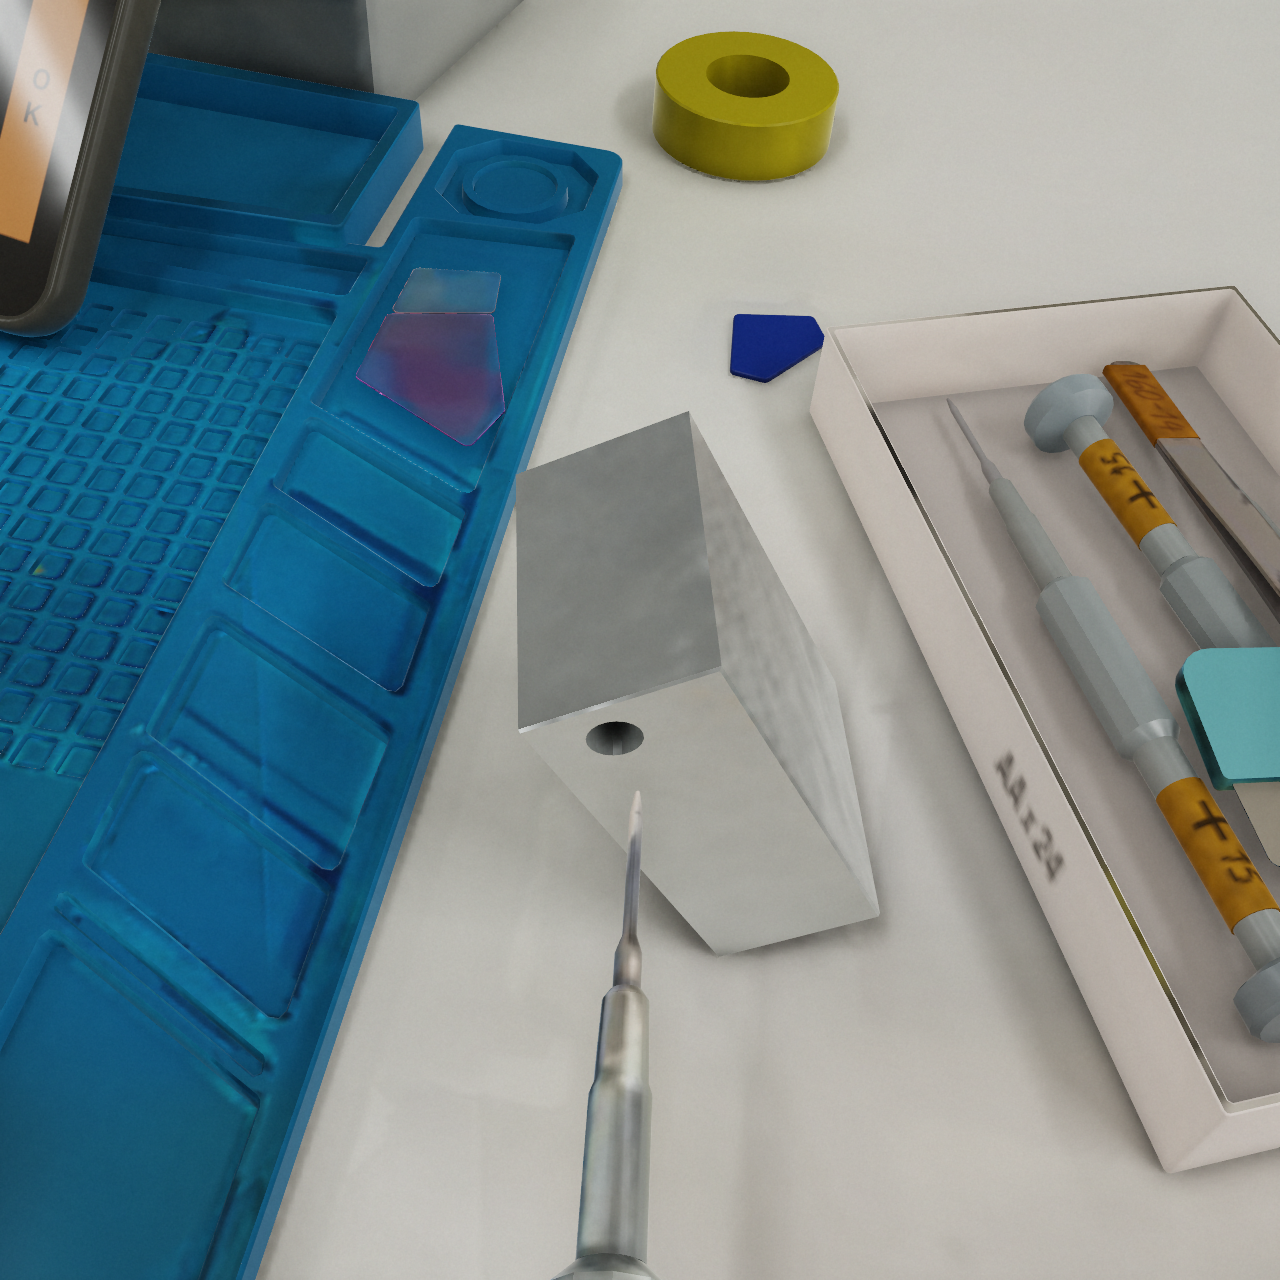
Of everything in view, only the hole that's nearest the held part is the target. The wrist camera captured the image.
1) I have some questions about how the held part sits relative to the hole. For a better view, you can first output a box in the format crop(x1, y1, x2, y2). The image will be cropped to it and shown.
crop(360, 610, 830, 1080)
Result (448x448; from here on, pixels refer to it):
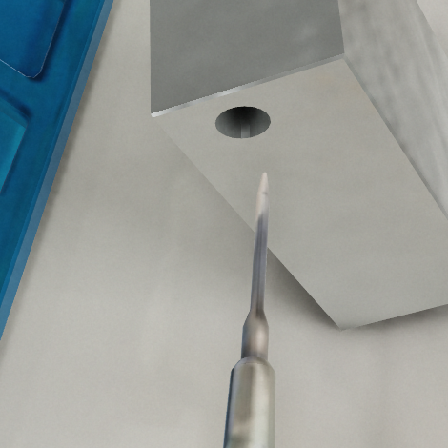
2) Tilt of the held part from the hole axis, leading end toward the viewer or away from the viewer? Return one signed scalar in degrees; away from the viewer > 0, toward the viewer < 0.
2.0
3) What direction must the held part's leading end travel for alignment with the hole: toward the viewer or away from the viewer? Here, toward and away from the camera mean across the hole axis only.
Away
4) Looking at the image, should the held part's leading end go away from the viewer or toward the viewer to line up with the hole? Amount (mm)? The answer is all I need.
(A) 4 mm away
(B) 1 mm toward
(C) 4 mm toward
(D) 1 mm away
A
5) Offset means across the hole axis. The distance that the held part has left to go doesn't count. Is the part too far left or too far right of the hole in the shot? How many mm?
Right, 2 mm
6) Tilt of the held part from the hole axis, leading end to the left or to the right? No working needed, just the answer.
Right
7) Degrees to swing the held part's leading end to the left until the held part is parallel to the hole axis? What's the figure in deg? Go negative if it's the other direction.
6.1
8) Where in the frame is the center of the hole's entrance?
(242, 122)
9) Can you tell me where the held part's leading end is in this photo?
(264, 173)
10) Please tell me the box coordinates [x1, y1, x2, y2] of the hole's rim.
[215, 106, 270, 138]
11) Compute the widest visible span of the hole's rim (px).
55 px
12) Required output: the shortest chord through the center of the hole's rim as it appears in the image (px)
32 px
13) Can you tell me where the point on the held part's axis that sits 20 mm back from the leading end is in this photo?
(256, 320)
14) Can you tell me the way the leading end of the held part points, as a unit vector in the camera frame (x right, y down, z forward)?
[0.05, -0.75, 0.66]
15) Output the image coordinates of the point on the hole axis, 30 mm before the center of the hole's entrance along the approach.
(256, 335)
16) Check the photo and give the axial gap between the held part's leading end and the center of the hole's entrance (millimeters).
10 mm
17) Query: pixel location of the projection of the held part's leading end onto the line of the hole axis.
(247, 191)
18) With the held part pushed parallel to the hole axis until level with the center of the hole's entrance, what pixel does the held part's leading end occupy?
(259, 104)
